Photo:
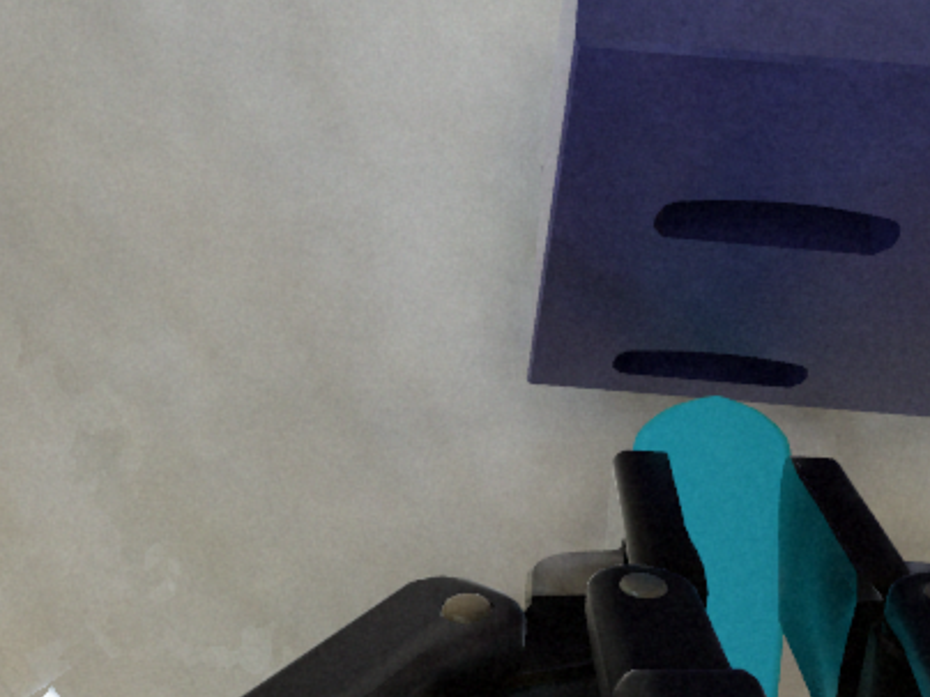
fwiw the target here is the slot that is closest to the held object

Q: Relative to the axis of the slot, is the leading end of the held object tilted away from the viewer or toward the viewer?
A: Toward
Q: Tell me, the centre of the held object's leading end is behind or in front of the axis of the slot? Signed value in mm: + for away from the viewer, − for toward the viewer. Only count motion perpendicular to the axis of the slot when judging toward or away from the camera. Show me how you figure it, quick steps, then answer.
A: Leading end at [712, 398], slot at [711, 367]
Gap along the axis ≈ 3.1 mm
Pushed straight in, it lands at [713, 378]
Its miss has a component of 11.4 px away from the viewer
Scale that way ≈ 2.99 px/mm
Offset = 11.4 / 2.99 = 3.8 mm
So: 3.8
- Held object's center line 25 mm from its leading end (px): [711, 576]
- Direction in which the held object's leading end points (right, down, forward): [0.04, -0.99, 0.15]
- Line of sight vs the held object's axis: 79°
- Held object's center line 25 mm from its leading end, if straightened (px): [710, 570]
